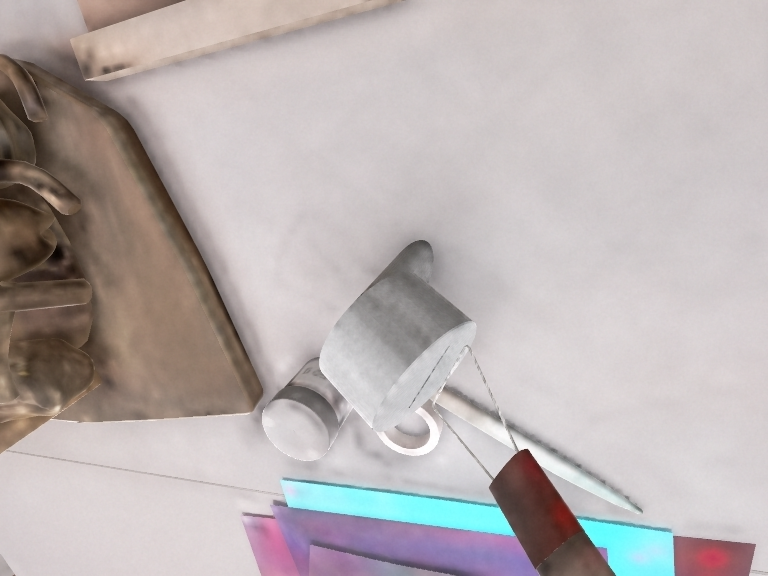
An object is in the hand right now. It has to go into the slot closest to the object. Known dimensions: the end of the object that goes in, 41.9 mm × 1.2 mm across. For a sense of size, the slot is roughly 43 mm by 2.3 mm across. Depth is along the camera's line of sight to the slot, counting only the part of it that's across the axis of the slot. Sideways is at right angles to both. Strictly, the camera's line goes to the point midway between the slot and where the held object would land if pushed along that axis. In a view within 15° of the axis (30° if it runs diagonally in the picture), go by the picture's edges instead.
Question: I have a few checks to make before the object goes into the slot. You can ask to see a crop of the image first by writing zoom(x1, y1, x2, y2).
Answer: zoom(330, 176, 730, 576)
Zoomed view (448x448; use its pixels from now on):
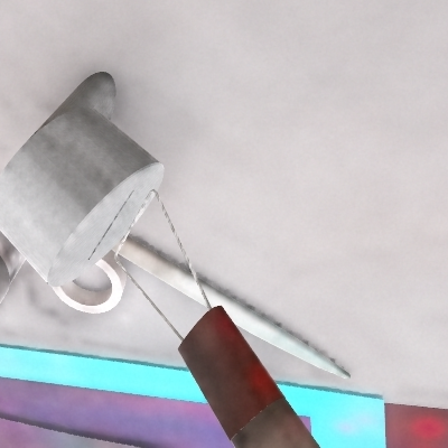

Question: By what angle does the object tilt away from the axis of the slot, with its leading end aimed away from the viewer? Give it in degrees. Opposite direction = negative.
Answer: 19

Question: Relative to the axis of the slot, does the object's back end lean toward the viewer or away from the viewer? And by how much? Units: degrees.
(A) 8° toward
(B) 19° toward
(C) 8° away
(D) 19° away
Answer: B

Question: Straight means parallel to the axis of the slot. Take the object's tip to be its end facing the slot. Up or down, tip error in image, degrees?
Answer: Up 13°

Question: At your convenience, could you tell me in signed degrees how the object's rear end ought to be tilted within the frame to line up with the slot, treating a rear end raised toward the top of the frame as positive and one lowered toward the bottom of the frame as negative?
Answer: +13°

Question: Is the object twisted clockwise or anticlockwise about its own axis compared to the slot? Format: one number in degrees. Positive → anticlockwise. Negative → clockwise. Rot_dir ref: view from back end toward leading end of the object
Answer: 5

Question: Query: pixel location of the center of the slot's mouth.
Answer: (109, 227)

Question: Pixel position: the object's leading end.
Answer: (132, 223)

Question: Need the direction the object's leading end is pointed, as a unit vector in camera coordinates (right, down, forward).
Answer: [-0.38, -0.61, 0.70]

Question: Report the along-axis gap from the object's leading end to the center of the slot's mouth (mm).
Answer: 6.1 mm

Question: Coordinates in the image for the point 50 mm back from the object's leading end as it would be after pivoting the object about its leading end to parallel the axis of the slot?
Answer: (231, 316)

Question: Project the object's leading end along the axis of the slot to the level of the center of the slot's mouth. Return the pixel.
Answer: (121, 212)

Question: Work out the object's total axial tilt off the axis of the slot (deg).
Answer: 23°
